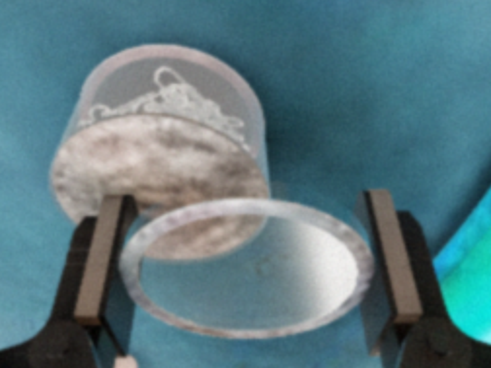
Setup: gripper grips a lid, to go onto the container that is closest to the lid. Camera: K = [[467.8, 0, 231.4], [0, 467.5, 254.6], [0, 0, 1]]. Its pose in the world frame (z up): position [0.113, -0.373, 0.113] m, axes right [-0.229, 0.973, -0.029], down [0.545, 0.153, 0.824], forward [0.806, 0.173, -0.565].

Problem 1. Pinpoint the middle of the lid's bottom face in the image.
[245, 264]
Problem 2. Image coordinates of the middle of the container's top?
[162, 200]
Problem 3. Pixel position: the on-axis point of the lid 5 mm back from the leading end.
[245, 281]
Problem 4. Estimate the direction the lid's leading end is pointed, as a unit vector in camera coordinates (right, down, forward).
[0.02, -0.82, 0.58]
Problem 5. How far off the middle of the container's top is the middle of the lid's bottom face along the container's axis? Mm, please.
18 mm
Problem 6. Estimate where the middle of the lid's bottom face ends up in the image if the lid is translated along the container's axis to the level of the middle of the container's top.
[246, 208]
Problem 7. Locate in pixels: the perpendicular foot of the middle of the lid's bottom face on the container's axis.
[154, 256]
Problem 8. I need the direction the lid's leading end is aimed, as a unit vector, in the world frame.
[0.02, 0.00, -1.00]
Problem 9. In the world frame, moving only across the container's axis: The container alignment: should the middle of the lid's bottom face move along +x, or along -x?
+x
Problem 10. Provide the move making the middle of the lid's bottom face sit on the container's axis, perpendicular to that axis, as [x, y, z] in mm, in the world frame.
[2.9, -22.7, 0.0]
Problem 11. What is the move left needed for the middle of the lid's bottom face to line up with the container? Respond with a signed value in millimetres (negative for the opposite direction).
23
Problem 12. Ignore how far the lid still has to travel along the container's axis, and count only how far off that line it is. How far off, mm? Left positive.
-23 mm
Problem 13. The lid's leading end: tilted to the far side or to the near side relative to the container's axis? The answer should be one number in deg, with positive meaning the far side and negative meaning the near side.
1
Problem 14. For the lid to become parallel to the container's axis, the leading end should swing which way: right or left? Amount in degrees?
0°
